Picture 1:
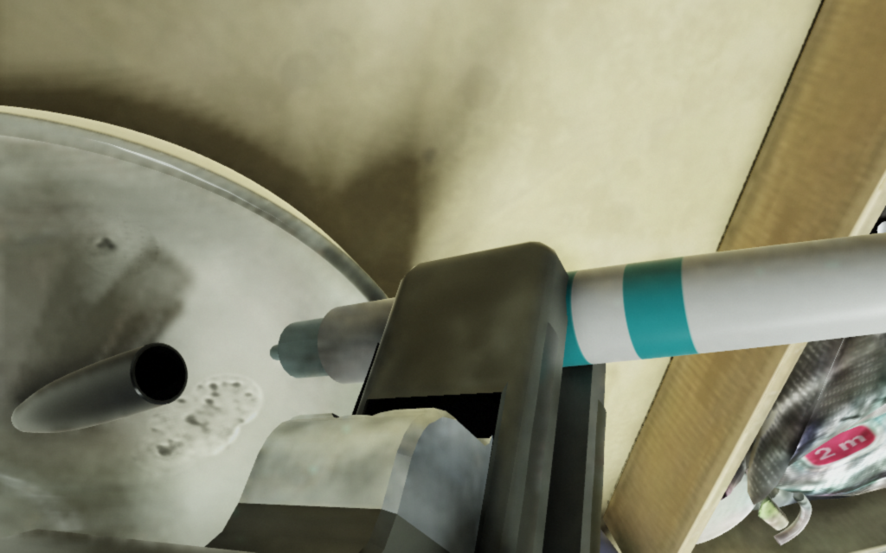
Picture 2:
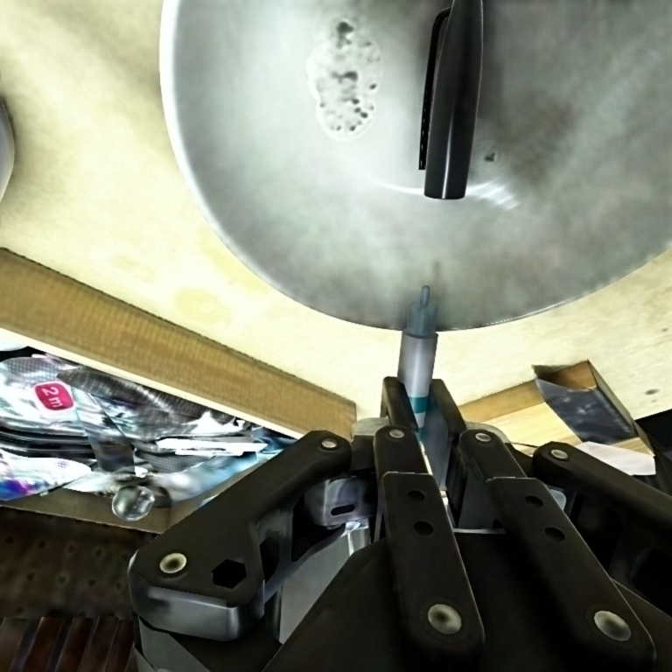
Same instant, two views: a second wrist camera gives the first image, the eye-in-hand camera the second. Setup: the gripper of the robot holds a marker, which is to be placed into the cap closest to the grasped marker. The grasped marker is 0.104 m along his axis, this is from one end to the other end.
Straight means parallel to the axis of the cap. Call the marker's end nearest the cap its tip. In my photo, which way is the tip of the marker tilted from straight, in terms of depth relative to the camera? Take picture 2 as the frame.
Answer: Away from the camera

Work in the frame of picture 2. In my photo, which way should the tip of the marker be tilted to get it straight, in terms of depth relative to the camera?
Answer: Toward the camera

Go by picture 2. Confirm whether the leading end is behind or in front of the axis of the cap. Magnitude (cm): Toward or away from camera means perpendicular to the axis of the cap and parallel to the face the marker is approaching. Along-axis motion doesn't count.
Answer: in front, 0.19 cm

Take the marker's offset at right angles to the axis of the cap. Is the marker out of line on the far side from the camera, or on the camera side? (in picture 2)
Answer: On the camera side, 1.9 mm.

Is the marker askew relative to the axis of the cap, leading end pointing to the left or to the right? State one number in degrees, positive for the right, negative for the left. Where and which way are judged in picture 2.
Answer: 1

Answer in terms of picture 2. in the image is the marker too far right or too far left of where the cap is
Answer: too far left

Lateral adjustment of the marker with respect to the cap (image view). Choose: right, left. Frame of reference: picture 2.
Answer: Right
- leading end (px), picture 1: (272, 353)
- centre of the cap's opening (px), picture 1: (161, 372)
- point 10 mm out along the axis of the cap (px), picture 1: (194, 361)
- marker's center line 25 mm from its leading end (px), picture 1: (386, 339)
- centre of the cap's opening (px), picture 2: (443, 195)
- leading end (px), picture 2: (426, 285)
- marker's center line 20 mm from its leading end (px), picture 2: (419, 342)
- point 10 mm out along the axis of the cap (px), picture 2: (440, 228)
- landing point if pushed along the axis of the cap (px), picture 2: (436, 196)
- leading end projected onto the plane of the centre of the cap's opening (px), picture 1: (169, 385)
